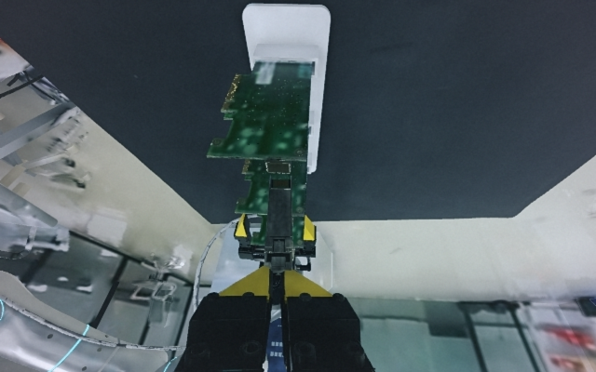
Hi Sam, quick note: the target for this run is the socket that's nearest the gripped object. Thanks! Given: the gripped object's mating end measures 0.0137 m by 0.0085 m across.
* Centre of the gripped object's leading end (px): (281, 178)
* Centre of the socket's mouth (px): (278, 167)
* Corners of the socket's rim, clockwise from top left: (266, 162), (288, 163), (289, 173), (268, 172)
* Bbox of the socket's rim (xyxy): [266, 162, 289, 173]
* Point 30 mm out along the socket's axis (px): (271, 209)
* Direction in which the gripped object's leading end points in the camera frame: [-0.02, -0.83, 0.56]
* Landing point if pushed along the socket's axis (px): (282, 168)
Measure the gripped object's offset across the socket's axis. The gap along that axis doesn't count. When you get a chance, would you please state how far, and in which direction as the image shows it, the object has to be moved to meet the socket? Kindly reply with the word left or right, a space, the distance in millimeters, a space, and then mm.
left 3 mm
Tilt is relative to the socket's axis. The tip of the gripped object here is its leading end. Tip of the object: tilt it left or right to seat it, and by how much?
Right by 5°
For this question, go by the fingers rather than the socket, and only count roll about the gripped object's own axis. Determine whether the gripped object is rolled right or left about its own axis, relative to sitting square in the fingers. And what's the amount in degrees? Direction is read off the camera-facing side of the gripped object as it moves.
Left, 4°
